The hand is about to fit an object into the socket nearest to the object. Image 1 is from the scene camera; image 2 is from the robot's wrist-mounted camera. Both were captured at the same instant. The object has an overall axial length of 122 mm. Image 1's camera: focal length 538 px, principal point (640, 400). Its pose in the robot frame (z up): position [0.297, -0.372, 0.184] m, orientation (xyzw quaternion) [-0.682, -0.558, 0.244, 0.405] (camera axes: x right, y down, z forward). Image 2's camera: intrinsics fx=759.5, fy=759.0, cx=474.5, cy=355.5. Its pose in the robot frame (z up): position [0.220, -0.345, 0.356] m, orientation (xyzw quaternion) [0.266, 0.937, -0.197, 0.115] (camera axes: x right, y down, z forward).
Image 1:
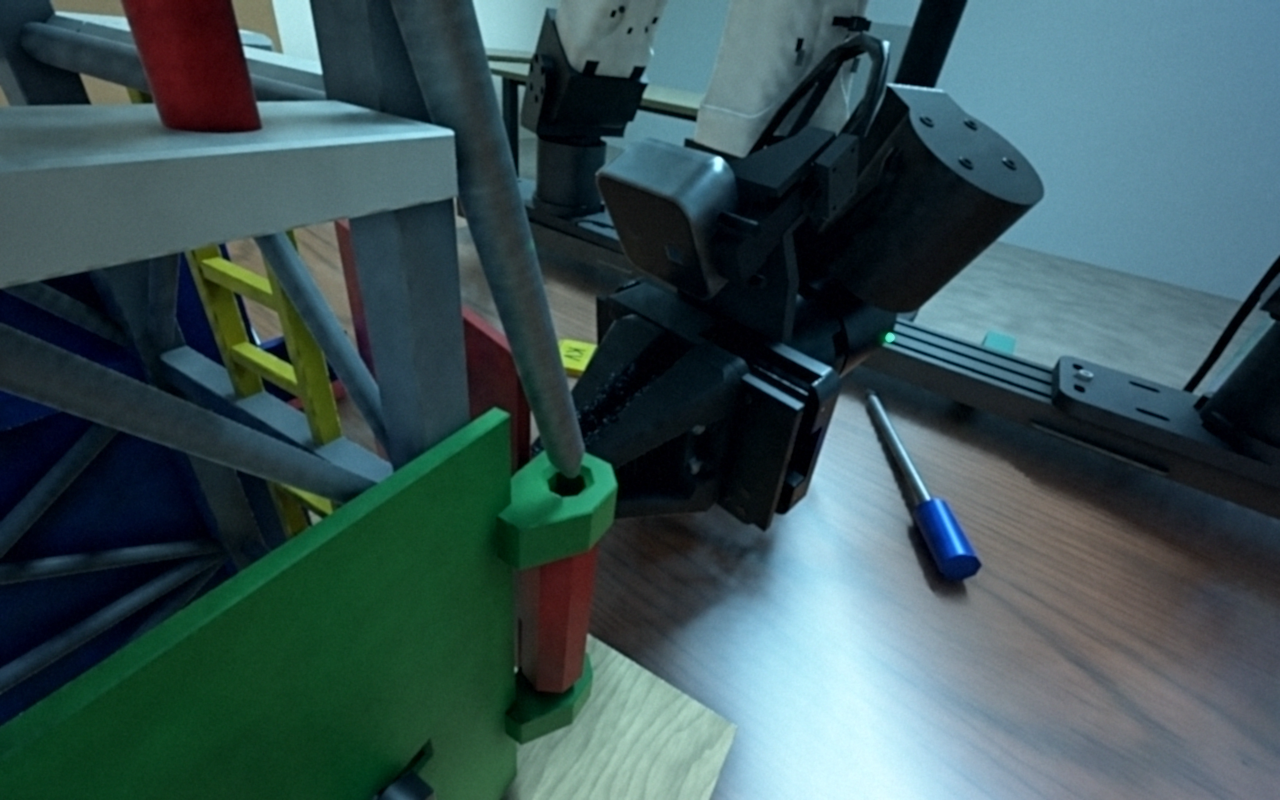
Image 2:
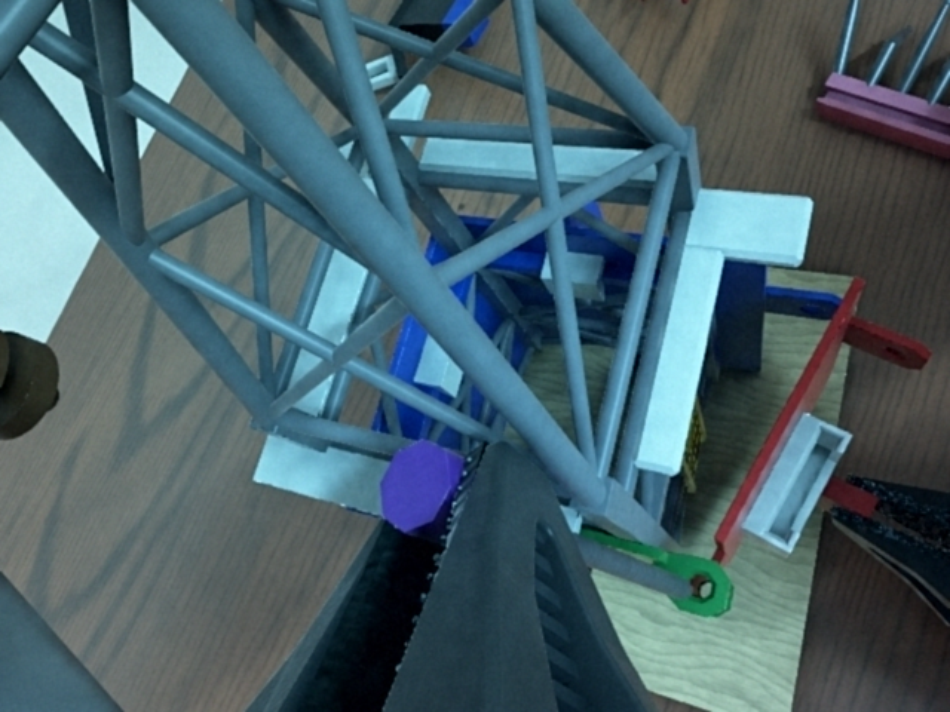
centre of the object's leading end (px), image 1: (572, 473)
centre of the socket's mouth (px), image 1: (567, 478)
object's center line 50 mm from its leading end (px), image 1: (488, 189)
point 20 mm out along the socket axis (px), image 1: (572, 382)
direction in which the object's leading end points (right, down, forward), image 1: [0.07, 0.66, 0.75]
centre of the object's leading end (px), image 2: (688, 591)
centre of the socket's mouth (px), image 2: (698, 585)
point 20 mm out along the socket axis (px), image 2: (694, 583)
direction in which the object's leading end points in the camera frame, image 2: [0.58, 0.37, 0.72]
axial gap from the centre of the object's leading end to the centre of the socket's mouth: 3.9 mm
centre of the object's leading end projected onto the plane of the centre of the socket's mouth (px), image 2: (689, 592)
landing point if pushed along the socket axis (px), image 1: (570, 490)
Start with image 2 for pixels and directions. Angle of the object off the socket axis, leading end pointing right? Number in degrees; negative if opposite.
+17
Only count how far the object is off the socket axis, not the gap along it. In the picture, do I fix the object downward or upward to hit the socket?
Fix it upward in the picture.
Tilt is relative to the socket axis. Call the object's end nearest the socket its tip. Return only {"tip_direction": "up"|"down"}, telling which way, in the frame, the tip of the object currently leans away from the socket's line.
{"tip_direction": "down"}
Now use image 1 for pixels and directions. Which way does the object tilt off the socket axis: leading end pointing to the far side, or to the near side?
far side
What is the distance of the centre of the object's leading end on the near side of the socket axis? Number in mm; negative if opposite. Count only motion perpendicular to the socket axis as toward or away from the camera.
+3.0
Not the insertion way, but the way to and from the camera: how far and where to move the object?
3.0 mm farther from the camera
